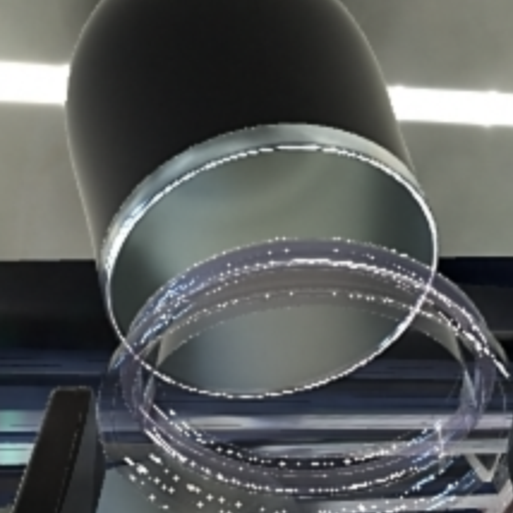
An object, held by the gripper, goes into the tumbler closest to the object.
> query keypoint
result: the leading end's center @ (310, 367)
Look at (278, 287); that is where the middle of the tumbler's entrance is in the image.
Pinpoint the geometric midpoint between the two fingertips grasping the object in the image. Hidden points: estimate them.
(309, 382)
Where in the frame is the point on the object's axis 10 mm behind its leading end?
(311, 407)
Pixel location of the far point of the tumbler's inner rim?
(308, 385)
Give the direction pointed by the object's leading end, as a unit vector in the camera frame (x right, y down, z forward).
[-0.05, -0.74, 0.67]
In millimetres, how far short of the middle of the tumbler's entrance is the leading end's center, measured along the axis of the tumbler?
34 mm
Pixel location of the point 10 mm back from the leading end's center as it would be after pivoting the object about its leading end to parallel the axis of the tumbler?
(321, 405)
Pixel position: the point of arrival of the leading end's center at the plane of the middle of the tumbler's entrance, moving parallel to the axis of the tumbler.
(277, 258)
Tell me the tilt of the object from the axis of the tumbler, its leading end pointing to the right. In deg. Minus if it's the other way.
12
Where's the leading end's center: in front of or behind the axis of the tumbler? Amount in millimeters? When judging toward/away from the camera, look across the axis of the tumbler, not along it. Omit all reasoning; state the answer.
9 mm in front
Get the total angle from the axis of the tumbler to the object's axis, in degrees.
12
